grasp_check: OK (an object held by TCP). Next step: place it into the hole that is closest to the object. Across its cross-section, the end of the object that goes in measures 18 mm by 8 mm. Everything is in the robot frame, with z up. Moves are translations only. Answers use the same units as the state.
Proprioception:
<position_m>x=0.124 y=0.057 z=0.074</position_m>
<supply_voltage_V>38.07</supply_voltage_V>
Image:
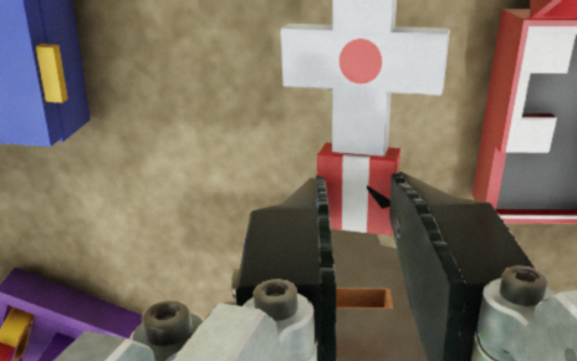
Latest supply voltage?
38.07 V
